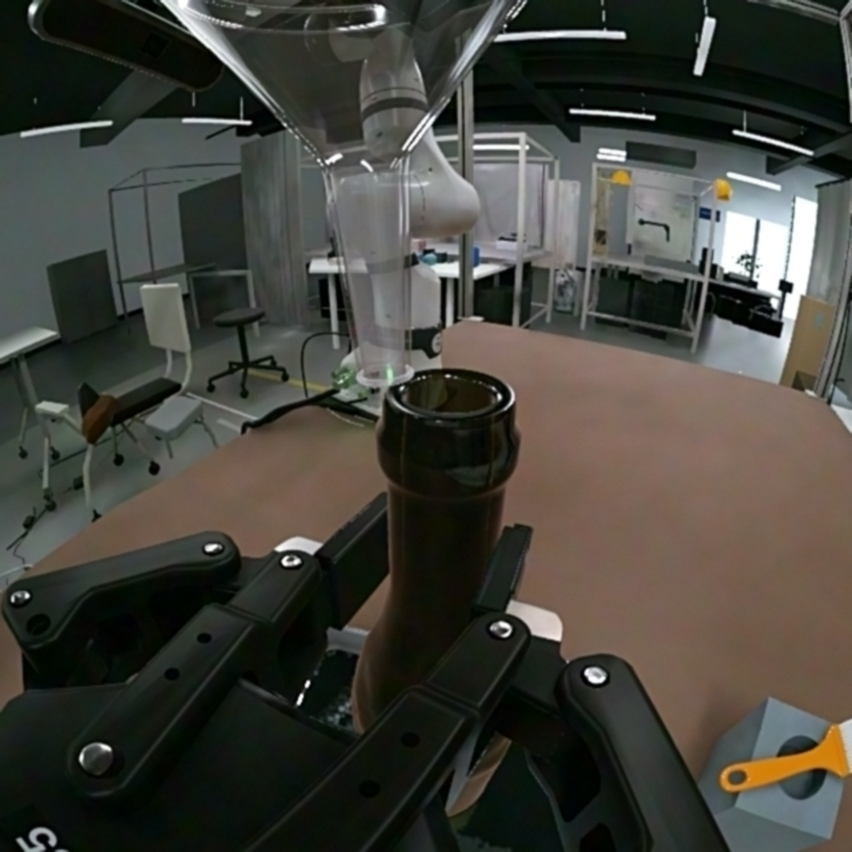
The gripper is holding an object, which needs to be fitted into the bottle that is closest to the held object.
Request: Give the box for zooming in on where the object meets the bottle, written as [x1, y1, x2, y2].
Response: [230, 140, 570, 480]
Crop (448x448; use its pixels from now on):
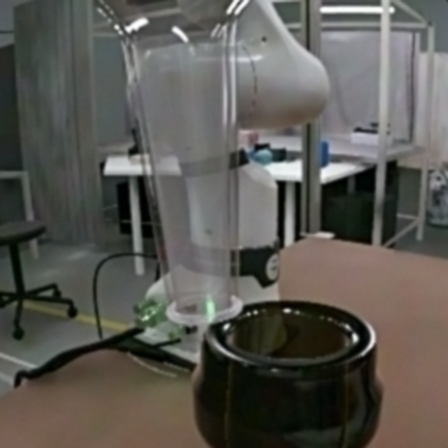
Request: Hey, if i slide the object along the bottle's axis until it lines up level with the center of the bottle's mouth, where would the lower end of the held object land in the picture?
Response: [205, 333]
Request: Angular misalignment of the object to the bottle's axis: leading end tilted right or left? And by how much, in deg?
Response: 4 deg right
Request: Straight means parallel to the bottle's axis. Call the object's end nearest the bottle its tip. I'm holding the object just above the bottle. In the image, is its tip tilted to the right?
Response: Yes
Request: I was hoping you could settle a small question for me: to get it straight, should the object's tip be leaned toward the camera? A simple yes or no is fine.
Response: No
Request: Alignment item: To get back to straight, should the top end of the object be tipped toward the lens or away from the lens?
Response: The top end should be tipped 3° toward the lens.
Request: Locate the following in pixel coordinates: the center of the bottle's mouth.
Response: [289, 330]
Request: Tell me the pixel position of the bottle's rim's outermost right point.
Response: [350, 330]
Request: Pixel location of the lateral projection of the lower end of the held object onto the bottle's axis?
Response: [290, 310]
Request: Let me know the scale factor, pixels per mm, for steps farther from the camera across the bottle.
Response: 2.5
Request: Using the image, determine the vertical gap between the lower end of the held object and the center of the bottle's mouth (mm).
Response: 4
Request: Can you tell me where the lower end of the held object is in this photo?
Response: [204, 313]
